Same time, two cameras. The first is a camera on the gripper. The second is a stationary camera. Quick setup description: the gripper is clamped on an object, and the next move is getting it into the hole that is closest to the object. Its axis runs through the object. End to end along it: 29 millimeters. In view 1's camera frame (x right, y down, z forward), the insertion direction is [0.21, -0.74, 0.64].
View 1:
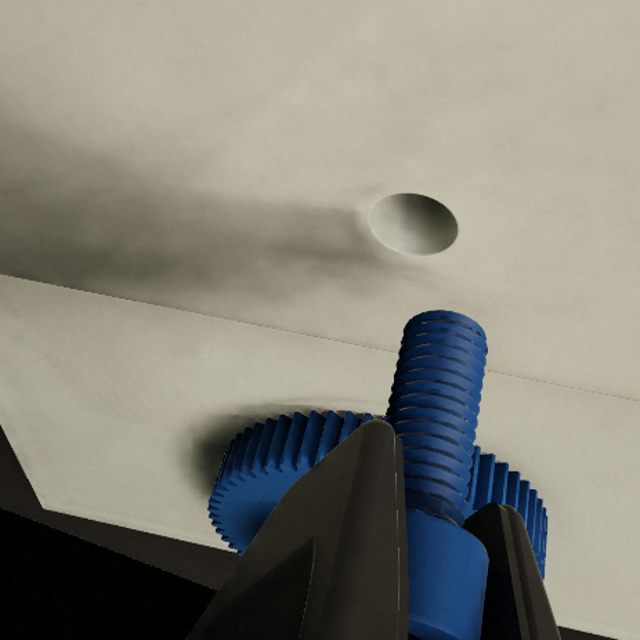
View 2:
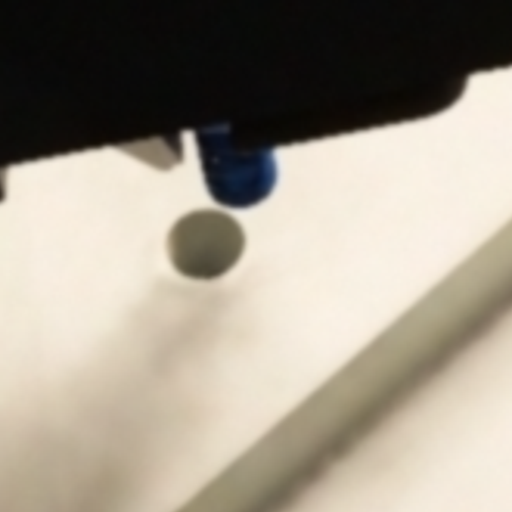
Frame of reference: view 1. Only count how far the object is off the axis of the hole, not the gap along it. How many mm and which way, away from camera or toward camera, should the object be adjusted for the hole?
2.6 mm toward the camera.
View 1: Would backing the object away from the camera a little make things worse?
Yes
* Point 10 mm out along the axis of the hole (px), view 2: (192, 198)
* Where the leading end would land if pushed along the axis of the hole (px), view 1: (460, 252)
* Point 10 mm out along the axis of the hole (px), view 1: (396, 302)
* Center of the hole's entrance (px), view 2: (204, 243)
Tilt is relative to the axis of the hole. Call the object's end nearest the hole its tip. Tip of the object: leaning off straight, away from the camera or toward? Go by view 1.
Toward
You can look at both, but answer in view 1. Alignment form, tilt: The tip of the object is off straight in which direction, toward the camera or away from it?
The tip is off straight by 1.8° toward the camera.
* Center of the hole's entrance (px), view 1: (412, 226)
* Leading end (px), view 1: (446, 335)
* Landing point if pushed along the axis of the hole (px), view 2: (254, 228)
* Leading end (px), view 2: (241, 178)
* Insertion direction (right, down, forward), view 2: [0.12, 0.51, 0.85]
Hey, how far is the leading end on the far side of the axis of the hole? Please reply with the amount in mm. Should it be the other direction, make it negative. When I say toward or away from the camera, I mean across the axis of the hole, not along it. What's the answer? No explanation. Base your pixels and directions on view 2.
0.3
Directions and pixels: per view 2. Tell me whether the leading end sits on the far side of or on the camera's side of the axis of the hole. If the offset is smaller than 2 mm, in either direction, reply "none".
none
